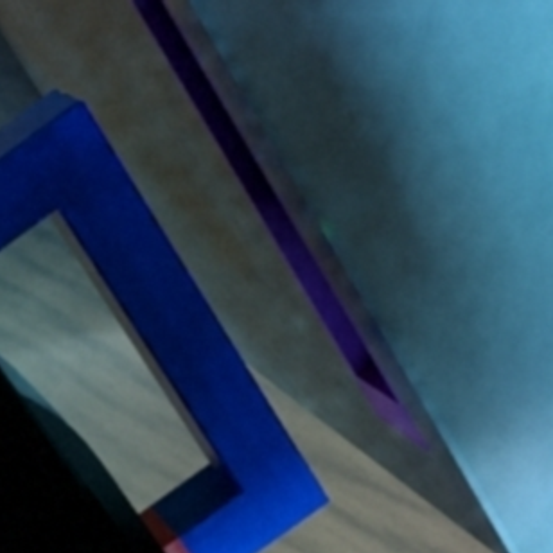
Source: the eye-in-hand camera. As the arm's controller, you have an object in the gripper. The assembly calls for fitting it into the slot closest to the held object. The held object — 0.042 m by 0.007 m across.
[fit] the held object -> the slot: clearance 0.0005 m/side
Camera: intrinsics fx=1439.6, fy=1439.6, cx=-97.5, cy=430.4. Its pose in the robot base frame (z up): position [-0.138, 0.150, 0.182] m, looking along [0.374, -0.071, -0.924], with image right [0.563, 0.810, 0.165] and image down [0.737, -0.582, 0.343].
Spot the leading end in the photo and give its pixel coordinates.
(198, 302)

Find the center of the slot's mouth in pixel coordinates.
(257, 187)

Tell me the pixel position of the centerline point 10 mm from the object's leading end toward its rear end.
(99, 374)

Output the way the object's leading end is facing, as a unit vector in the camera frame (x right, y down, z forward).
[0.81, -0.59, -0.05]

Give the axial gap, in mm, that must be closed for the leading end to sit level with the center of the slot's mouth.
8.6 mm

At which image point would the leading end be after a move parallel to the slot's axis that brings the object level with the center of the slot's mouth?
(285, 241)

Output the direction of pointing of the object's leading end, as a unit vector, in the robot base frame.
[0.00, 1.00, -0.02]

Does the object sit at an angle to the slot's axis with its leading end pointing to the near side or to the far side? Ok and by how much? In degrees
1° to the far side

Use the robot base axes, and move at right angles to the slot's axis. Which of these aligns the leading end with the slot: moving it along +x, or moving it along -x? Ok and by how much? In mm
5.7 mm -x

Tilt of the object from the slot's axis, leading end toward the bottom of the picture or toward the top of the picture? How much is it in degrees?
0°

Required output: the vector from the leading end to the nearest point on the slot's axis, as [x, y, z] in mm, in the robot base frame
[-5.7, 0.0, 0.9]

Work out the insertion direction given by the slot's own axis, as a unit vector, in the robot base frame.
[0.00, 1.00, 0.00]

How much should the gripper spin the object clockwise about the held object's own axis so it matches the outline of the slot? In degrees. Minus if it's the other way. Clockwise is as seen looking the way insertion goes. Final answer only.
-2

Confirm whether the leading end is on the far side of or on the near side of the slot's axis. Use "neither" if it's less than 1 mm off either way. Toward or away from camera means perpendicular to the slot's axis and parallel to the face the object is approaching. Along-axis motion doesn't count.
far side

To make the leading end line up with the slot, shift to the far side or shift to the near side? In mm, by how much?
3.1 mm to the near side
